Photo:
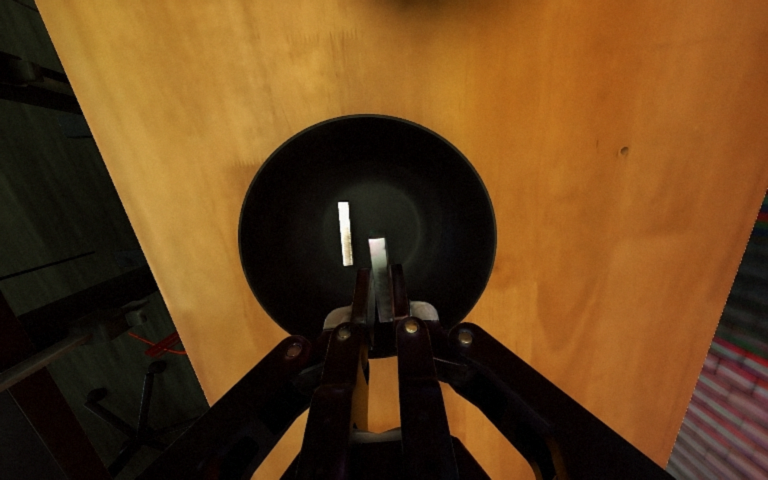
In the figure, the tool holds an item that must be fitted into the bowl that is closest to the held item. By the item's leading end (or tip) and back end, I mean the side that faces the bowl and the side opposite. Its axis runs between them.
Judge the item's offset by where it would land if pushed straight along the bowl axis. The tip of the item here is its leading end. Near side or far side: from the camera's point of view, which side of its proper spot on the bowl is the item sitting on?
Far side
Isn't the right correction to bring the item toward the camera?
Yes
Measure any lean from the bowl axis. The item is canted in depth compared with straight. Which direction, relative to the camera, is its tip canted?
Toward the camera
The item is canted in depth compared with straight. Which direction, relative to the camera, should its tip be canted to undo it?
Away from the camera
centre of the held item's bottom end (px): (382, 272)
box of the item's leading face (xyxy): [369, 228, 393, 309]
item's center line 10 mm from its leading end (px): (382, 280)
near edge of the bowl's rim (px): (363, 116)
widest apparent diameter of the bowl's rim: 253 px
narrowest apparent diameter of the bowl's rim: 238 px
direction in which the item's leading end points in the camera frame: [0.00, -0.38, 0.93]
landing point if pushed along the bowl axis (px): (381, 264)
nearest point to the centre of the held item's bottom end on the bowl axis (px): (371, 262)
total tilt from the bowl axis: 6 deg
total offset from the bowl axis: 10 mm
